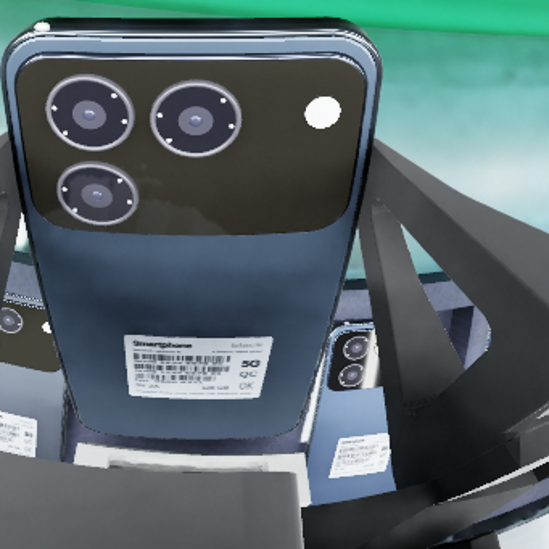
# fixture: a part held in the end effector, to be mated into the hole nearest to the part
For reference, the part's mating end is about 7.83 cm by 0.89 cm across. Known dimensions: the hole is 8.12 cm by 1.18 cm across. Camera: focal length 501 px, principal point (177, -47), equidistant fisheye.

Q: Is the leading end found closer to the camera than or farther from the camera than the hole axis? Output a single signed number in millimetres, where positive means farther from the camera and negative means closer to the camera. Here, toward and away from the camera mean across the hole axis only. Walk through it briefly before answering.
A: Leading end at (190, 431), hole at (188, 469)
Gap along the axis ≈ 87.3 mm
Pushed straight in, it lands at (169, 492)
Its miss has a component of 27.0 px closer to the camera
Scale that way ≈ 1.64 px/mm
Offset = 27.0 / 1.64 = 16.5 mm
Final answer: -16.5
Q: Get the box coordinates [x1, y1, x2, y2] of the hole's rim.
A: [105, 453, 269, 479]
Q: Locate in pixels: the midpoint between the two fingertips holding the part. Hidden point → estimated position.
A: (191, 161)
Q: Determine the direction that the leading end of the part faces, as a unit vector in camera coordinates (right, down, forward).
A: [0.02, 0.99, 0.17]
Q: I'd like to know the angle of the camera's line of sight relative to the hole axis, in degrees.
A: 21 degrees
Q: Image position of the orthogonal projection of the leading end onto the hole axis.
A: (215, 401)
